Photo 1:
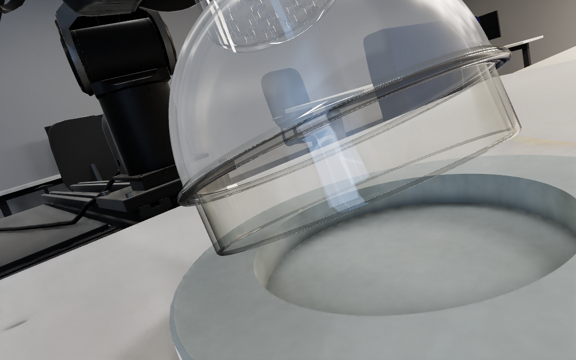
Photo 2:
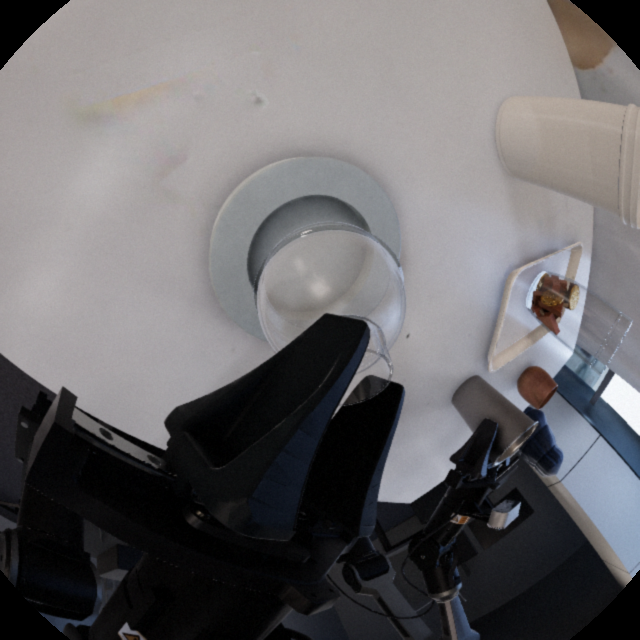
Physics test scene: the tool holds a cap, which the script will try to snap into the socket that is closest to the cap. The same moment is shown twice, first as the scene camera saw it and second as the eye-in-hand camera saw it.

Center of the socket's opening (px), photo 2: [314, 261]
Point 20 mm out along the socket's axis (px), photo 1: [381, 155]
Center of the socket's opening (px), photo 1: [396, 222]
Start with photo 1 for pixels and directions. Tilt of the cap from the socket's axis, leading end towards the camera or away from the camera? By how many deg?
Towards, 12°
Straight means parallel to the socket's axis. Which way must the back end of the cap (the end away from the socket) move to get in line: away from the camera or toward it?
Toward it
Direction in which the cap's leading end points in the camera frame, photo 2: [-0.09, -0.65, 0.76]
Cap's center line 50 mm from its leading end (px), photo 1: [284, 27]
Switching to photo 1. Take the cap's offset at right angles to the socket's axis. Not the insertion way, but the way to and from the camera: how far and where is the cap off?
5.8 mm too close to the camera
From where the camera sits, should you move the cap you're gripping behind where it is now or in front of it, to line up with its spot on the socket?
Behind
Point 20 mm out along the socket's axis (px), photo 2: [325, 273]
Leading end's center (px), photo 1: [357, 193]
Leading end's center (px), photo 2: [327, 282]
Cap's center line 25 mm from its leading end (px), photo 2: [332, 307]
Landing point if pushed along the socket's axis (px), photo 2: [320, 274]
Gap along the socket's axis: 12.7 mm
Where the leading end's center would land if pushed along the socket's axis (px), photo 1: [367, 235]
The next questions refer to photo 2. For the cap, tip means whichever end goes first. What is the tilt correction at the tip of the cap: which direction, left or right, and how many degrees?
Left, 14°
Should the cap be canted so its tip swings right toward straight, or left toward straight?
Left
